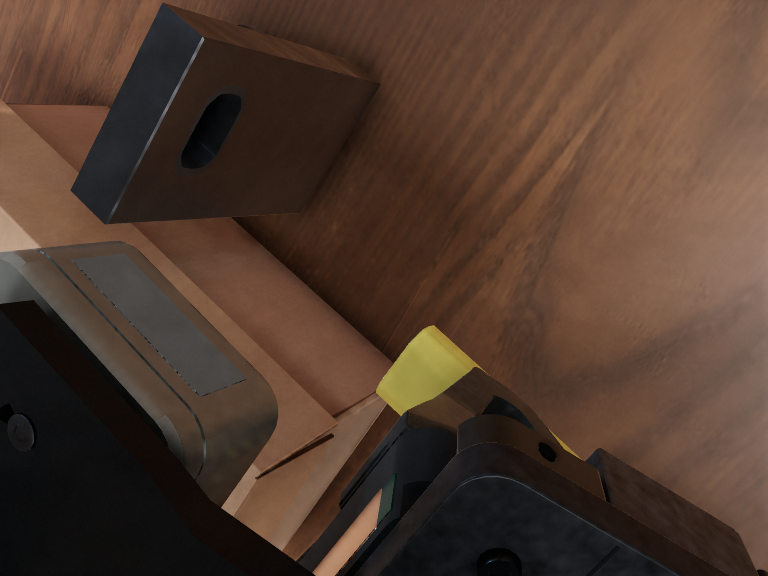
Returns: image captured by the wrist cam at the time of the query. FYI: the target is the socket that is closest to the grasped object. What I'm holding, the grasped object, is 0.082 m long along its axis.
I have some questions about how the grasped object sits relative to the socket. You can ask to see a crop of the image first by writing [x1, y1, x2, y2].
[50, 0, 500, 450]
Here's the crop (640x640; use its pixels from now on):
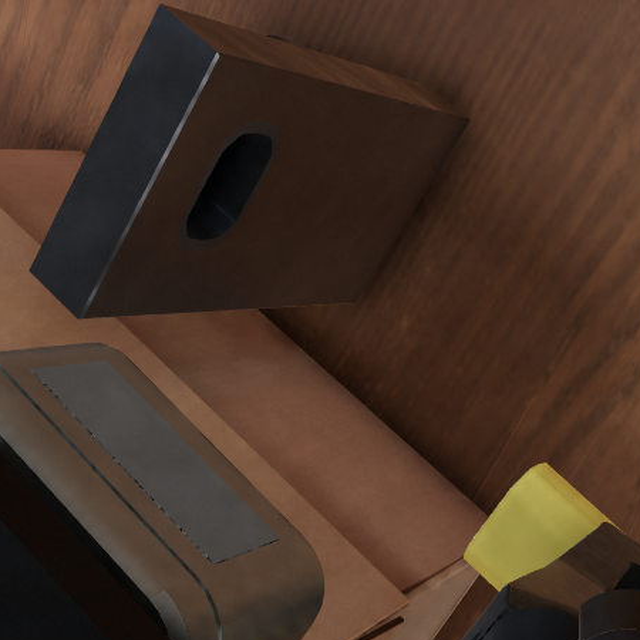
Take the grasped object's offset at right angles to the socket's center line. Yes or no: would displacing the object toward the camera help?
Yes
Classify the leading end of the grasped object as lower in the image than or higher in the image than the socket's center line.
Lower
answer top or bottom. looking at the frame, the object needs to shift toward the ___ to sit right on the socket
top
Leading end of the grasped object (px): [503, 510]
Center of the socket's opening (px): [229, 187]
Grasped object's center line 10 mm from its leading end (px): [542, 545]
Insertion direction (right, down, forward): [-0.72, -0.64, 0.27]
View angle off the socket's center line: 58 degrees
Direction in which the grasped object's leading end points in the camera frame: [-0.72, -0.64, 0.28]
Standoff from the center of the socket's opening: 87.6 mm
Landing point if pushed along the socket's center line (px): [203, 235]
